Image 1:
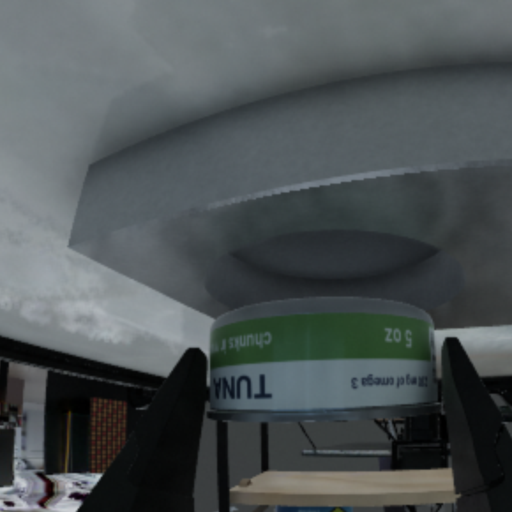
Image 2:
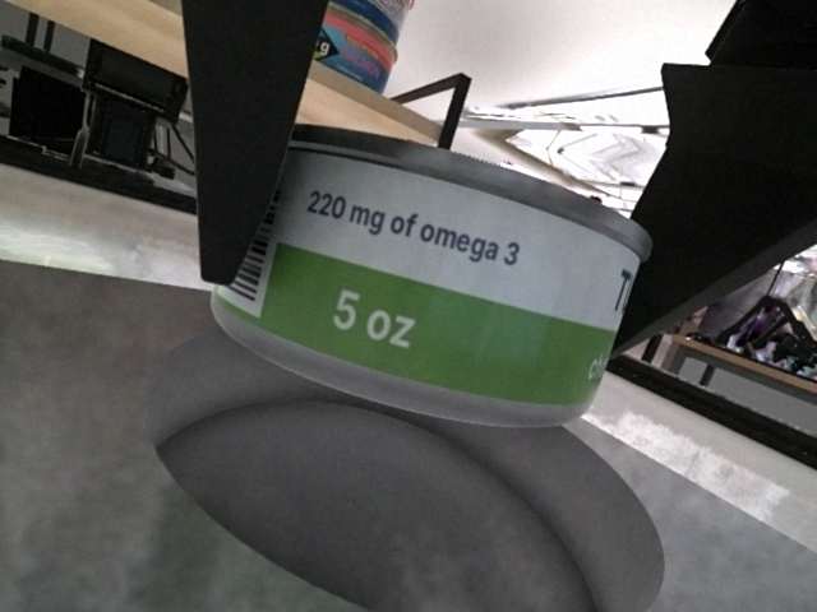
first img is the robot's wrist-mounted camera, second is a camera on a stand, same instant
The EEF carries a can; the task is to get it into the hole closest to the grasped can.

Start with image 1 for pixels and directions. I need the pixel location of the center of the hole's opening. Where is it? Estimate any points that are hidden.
[335, 290]

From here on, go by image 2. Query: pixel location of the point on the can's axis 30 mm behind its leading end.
[435, 225]

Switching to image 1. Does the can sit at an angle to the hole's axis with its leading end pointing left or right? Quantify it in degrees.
left, 2°

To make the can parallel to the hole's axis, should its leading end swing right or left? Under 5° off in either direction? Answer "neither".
neither

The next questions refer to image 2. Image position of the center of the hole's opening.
[411, 413]

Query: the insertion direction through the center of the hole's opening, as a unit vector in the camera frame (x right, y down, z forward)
[-0.32, 0.93, 0.16]

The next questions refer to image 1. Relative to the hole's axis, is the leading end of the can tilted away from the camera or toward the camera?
toward

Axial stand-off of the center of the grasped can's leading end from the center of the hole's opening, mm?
4.6 mm

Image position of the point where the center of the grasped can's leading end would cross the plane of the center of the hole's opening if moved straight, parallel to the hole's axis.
[321, 309]

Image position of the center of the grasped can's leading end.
[321, 321]

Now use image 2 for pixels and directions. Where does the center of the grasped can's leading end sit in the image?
[400, 351]

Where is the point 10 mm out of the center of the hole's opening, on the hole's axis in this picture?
[429, 363]

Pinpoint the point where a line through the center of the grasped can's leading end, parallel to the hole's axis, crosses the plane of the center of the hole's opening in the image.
[394, 370]

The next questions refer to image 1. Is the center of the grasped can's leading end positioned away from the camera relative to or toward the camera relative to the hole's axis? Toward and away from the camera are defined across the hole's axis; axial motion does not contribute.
away

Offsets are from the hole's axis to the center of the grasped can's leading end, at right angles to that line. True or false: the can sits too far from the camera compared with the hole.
True

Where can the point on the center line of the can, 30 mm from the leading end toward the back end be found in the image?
[323, 401]

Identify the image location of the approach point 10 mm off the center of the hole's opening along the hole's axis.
[335, 320]

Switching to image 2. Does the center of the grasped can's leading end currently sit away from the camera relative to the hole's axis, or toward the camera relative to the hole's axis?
away
